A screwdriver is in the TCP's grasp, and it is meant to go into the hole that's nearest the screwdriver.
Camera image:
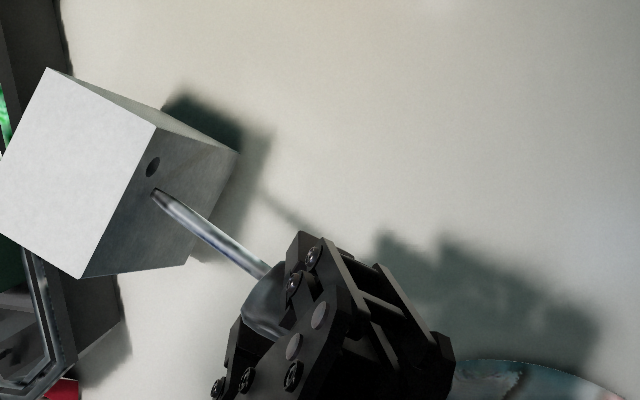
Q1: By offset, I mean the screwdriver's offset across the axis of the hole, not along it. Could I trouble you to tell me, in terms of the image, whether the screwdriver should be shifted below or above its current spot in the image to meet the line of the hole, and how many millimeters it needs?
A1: Above, 6.1 mm

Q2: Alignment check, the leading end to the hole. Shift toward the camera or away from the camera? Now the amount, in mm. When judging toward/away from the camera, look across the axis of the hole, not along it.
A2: Toward, 6.1 mm

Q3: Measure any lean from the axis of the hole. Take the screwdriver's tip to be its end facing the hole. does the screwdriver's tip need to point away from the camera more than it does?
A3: yes

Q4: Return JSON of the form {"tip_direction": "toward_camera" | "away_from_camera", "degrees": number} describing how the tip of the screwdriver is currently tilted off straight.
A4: {"tip_direction": "toward_camera", "degrees": 6.5}
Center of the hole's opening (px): (152, 167)
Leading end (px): (152, 191)
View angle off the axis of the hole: 66.3°
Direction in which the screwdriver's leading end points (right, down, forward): [-0.79, -0.60, 0.09]
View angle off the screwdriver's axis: 74.0°
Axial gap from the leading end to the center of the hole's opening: 1.1 mm
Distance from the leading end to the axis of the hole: 8.6 mm
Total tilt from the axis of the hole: 10.5°
